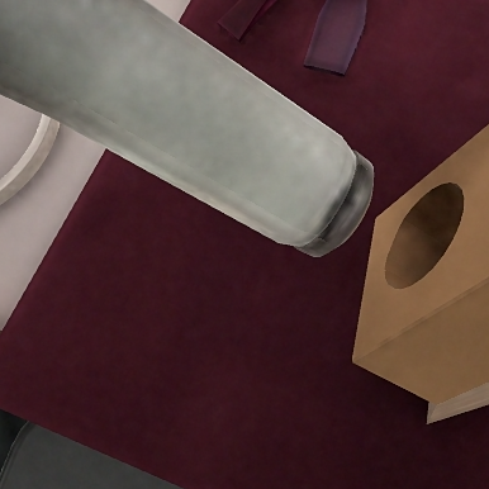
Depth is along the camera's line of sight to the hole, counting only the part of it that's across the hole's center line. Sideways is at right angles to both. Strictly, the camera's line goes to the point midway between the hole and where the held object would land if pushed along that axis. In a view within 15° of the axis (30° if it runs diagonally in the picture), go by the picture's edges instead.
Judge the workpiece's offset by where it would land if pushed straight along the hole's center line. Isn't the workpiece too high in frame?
No
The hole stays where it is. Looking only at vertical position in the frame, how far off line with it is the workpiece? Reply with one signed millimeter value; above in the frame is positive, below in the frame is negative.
-4 mm
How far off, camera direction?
2 mm too far from the camera.
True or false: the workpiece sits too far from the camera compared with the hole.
True
